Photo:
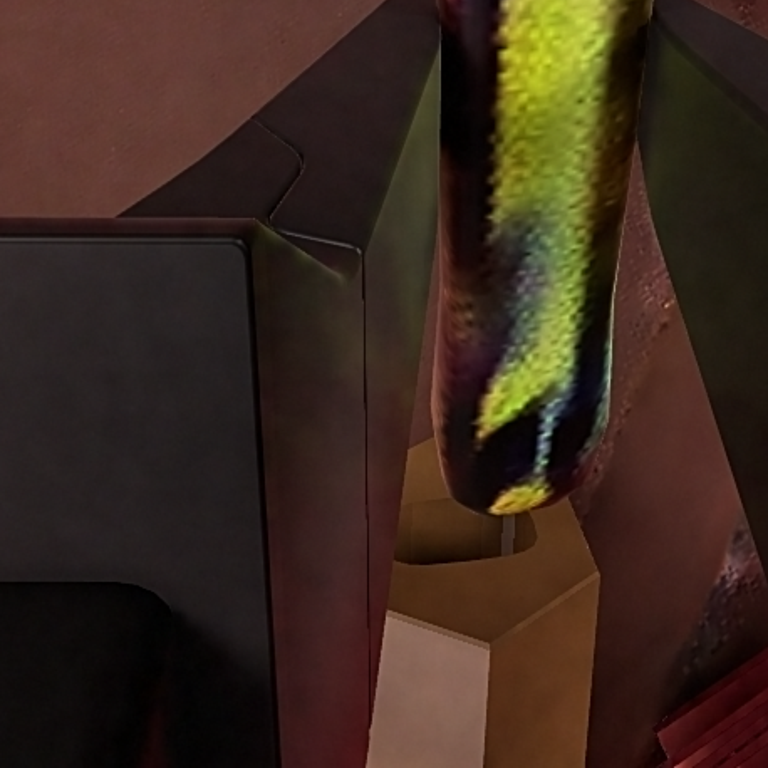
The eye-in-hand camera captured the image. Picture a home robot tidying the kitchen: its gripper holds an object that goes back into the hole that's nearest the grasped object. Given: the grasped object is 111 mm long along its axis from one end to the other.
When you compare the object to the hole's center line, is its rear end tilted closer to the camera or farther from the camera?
closer

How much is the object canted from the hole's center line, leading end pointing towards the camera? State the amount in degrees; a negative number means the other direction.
-18

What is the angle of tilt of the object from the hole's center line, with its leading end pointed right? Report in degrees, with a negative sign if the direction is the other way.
0

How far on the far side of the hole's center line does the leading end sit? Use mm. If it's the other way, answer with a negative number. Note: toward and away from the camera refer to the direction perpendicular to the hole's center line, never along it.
-13.9

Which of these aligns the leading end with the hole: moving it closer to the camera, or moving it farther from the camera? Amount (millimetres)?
farther, 13.9 mm
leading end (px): (514, 495)
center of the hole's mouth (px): (457, 528)
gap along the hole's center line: 16.8 mm
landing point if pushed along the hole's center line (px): (506, 616)
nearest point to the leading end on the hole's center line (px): (463, 416)
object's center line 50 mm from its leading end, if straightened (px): (539, 94)
